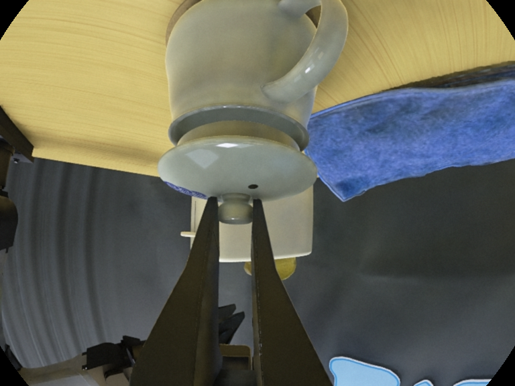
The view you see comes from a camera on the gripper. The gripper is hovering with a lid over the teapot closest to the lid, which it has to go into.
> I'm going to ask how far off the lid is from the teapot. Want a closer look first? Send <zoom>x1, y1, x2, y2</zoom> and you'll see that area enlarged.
<zoom>50, 20, 350, 320</zoom>
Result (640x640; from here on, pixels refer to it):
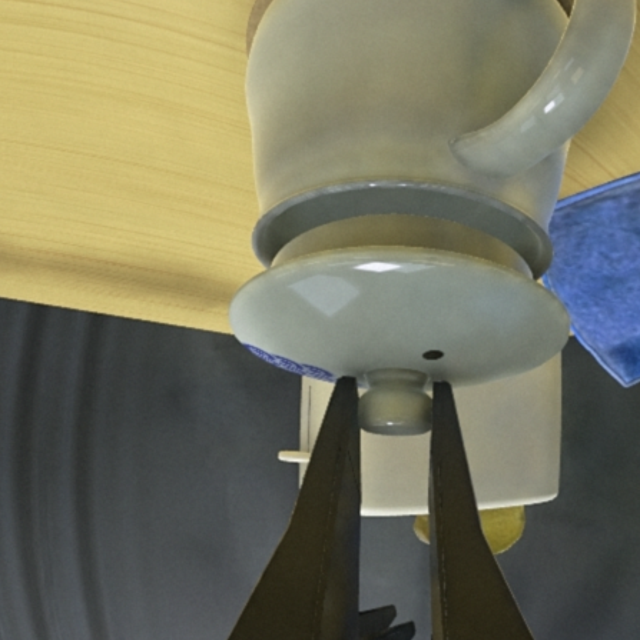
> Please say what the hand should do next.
Tilt the lid's tail end 9 degrees further from the camera, pivoting on its leading end. Shift the lid 3 mm further from the camera. Then guide it straight in.
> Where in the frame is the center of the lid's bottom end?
x=401, y=289
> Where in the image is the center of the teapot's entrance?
x=401, y=263
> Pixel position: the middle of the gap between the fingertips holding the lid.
x=397, y=416
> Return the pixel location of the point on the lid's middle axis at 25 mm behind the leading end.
x=395, y=414
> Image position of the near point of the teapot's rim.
x=405, y=189
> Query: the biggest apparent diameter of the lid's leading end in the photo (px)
262 px
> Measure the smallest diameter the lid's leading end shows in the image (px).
127 px
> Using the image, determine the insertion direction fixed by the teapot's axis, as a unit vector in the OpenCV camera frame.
[0.03, -0.99, 0.15]
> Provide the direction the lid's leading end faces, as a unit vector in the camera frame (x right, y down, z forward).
[0.01, -0.95, 0.30]
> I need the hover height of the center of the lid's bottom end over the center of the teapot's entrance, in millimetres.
7 mm
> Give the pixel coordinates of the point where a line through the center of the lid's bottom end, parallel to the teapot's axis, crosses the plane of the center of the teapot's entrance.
x=402, y=258
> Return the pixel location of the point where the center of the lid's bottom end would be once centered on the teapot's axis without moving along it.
x=399, y=293
